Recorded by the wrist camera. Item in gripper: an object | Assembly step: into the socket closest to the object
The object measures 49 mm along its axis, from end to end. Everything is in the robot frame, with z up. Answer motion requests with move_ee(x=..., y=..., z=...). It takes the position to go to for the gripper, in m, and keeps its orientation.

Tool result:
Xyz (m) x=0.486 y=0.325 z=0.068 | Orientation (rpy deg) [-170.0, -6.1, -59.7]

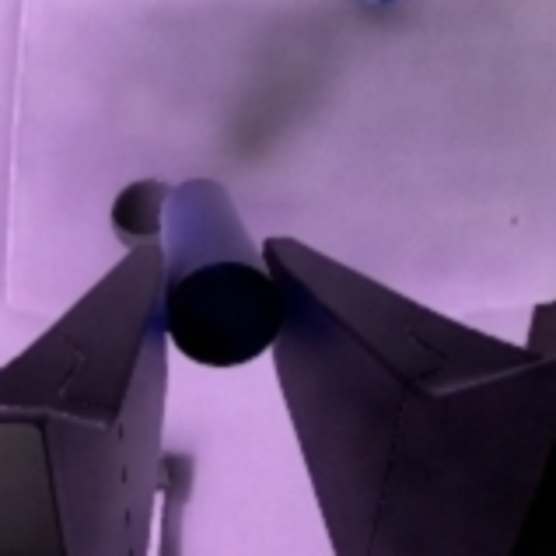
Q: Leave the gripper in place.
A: move_ee(x=0.486, y=0.325, z=0.068)
